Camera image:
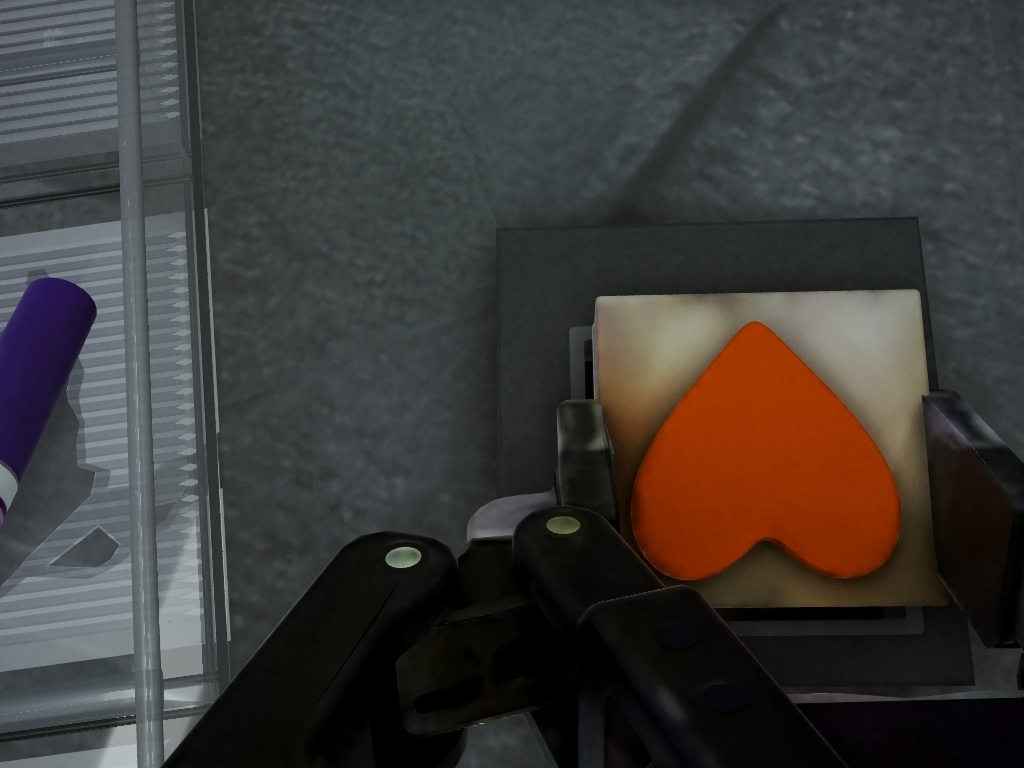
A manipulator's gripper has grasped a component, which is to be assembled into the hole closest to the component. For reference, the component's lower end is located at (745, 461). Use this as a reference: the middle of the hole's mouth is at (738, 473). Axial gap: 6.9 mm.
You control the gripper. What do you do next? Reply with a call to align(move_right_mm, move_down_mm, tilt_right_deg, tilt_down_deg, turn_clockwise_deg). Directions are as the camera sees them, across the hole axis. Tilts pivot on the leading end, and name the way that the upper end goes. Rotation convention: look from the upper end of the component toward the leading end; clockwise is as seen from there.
align(-0.1, 0.7, 0, -4, 0)

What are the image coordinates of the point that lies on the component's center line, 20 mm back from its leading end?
(768, 442)

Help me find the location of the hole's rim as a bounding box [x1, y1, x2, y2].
[583, 332, 907, 622]

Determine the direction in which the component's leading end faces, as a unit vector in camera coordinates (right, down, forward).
[0.04, 0.21, 0.98]

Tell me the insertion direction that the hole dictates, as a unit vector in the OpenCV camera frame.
[0.05, 0.27, 0.96]

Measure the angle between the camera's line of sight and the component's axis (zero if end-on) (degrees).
12.6 degrees

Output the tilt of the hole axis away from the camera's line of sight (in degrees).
14.3 degrees

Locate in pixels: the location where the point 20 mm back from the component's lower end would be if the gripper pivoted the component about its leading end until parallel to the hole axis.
(767, 434)

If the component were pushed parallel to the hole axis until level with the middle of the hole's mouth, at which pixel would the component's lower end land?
(739, 469)

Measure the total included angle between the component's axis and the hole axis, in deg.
3.8 degrees
